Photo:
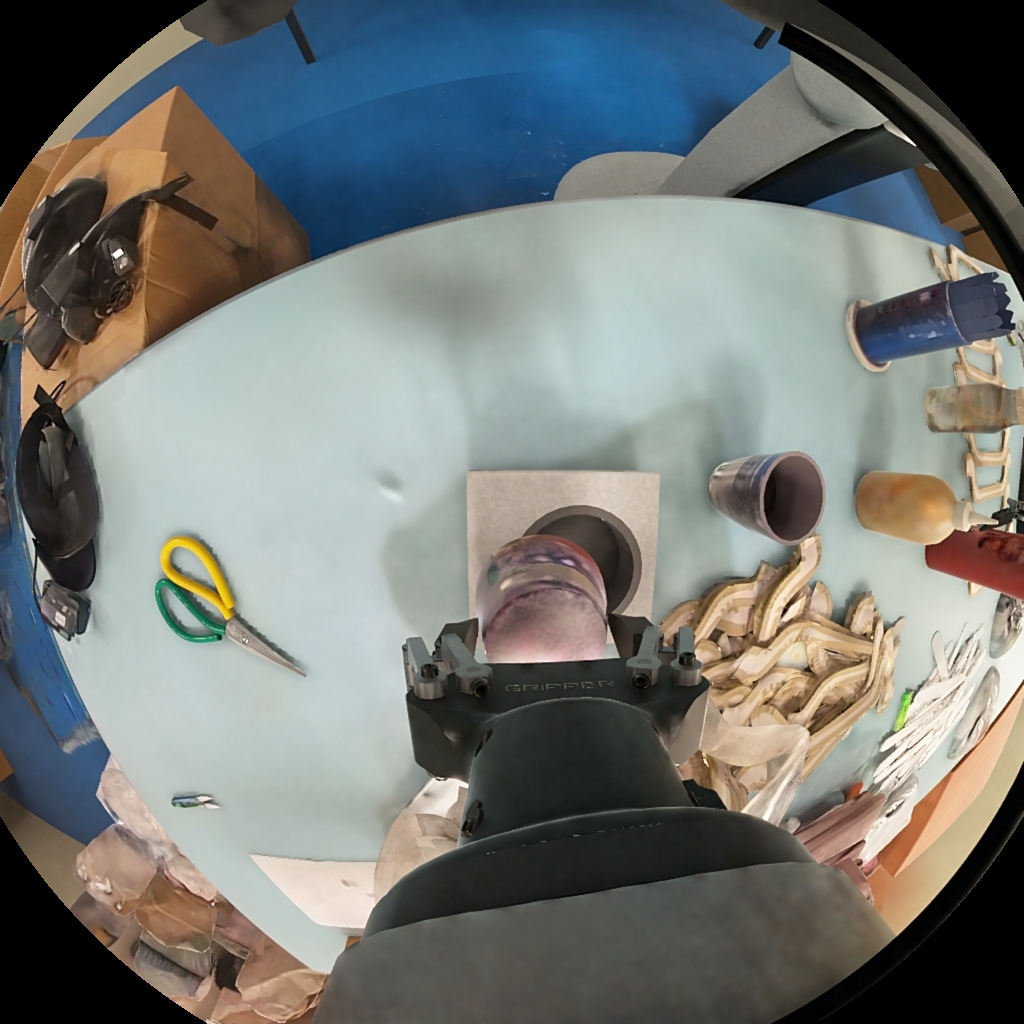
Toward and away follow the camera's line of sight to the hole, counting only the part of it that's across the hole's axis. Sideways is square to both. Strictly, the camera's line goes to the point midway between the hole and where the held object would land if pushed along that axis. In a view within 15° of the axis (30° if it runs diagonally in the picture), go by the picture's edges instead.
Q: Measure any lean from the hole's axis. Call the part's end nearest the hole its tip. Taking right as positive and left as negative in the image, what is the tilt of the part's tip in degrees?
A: 4°
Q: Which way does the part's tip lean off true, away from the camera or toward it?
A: Toward
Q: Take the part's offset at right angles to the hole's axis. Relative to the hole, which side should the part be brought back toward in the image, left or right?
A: Right
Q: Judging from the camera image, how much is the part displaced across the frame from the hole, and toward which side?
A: 30.7 mm toward the left
